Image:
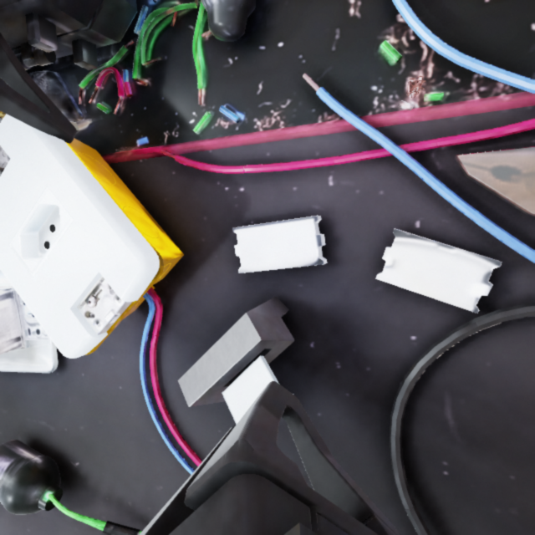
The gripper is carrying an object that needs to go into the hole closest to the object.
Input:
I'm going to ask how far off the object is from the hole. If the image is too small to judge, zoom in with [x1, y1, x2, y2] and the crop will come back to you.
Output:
[200, 310, 320, 430]
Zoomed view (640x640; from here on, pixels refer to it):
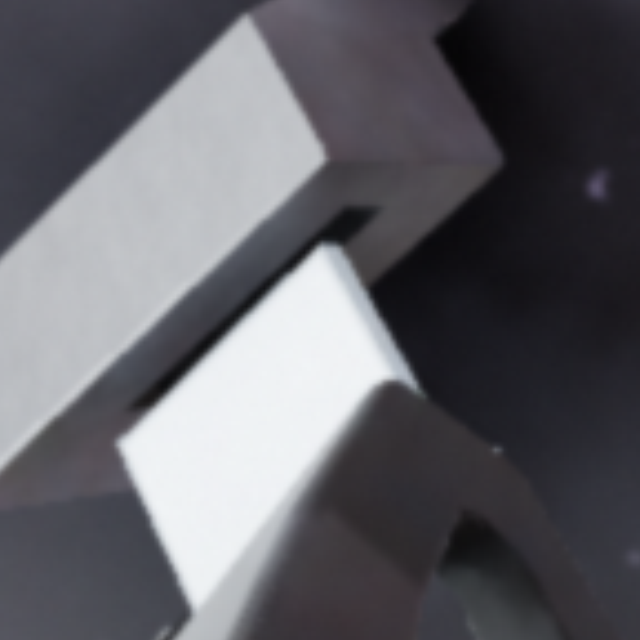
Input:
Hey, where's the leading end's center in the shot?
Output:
(225, 346)
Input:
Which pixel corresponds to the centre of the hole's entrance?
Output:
(253, 310)
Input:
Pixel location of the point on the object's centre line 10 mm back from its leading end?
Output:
(277, 447)
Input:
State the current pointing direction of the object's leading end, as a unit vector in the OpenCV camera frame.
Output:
[-0.46, -0.68, 0.57]
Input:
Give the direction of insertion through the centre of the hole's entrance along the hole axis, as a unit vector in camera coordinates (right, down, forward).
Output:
[-0.47, -0.73, 0.51]
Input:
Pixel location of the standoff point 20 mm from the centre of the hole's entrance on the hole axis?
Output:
(356, 512)
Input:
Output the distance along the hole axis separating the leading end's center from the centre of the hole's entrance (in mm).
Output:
3.9
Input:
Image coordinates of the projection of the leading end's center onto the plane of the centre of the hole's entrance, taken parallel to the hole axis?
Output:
(206, 307)
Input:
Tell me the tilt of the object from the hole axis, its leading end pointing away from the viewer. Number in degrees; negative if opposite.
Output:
5
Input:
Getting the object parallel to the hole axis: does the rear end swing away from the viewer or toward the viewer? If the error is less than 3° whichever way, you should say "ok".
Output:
away
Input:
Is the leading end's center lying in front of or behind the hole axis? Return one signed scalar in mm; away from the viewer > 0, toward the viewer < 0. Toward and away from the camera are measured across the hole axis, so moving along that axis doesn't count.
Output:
-6.6
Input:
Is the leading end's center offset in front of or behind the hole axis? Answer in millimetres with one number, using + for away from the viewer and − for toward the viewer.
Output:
-6.6
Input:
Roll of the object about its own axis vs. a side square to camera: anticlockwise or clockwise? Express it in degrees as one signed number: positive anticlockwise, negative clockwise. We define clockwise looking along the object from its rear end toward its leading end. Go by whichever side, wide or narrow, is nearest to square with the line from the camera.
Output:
34
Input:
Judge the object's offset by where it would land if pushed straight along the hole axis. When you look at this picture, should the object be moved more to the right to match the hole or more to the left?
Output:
right
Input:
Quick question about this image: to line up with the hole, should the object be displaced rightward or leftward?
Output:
It should be displaced rightward.
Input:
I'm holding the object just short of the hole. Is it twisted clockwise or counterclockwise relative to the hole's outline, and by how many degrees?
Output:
Clockwise, 3 degrees.
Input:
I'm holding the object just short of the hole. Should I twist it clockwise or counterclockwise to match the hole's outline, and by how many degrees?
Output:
Counterclockwise, 3 degrees.
